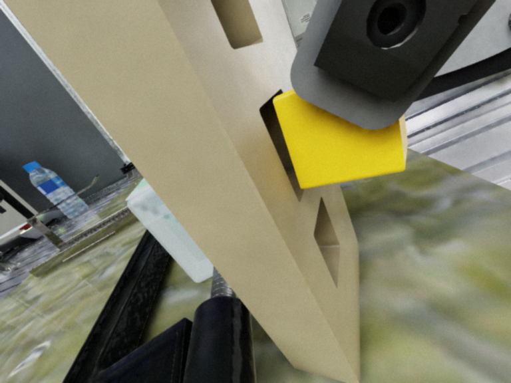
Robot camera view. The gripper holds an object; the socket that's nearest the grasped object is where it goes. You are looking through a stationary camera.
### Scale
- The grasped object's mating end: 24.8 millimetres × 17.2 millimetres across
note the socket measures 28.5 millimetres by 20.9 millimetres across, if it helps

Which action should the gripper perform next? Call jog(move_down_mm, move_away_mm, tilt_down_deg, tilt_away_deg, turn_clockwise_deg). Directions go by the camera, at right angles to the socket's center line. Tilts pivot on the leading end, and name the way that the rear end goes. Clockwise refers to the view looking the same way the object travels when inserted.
jog(1.2, 1.2, -1, -1, -8)

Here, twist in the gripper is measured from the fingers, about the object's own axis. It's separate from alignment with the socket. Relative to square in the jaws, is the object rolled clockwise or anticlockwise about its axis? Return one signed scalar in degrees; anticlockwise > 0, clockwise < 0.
-5

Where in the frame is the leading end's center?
[295, 138]

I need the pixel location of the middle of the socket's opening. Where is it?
[290, 144]

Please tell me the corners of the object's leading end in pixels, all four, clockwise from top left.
[271, 98], [290, 90], [312, 166], [301, 190]

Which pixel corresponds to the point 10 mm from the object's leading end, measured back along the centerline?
[331, 128]

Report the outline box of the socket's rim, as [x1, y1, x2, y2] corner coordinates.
[258, 88, 310, 204]

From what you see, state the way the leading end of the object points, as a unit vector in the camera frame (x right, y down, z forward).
[-0.85, 0.15, 0.50]

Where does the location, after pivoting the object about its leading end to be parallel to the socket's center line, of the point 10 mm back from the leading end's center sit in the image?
[331, 127]

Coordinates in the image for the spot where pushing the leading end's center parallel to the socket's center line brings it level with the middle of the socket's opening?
[287, 141]

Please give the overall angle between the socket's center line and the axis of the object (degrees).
2°
